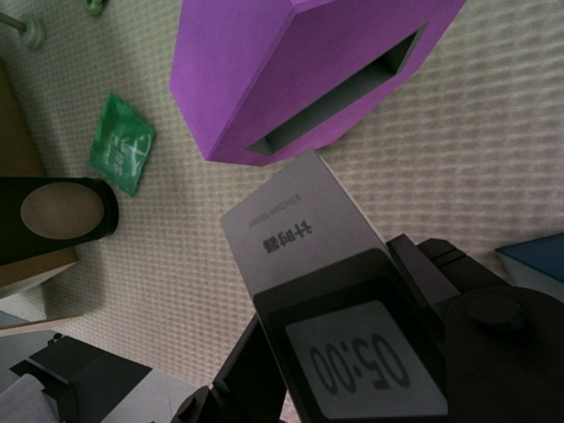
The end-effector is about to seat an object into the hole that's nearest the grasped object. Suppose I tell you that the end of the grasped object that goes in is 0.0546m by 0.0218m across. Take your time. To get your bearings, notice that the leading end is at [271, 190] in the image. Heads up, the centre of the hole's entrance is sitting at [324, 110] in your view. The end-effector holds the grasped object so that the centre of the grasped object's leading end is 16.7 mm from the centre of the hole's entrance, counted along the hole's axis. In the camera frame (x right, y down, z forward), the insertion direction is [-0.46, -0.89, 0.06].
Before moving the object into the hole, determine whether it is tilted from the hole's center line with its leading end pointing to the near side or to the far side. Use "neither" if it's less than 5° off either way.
far side

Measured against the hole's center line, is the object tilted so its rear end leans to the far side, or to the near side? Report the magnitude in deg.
18° to the near side

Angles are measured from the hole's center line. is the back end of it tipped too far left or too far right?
right

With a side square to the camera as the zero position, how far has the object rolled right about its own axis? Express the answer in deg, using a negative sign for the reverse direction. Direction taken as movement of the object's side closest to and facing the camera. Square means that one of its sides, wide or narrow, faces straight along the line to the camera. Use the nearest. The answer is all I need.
-23

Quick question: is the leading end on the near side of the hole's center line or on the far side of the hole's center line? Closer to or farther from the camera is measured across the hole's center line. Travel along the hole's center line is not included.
far side

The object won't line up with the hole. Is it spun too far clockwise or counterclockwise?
It's spun 3° too far counterclockwise.

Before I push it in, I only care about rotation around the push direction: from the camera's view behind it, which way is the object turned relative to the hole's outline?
Counterclockwise

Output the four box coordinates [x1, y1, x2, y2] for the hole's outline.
[250, 29, 418, 153]

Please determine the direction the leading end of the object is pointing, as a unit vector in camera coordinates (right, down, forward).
[-0.42, -0.83, 0.36]

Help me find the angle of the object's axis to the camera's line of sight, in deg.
66

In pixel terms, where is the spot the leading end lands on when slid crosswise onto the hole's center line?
[344, 147]

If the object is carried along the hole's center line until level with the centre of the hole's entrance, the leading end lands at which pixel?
[255, 159]

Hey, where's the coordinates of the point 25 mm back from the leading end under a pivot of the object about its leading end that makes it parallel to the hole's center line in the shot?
[296, 237]
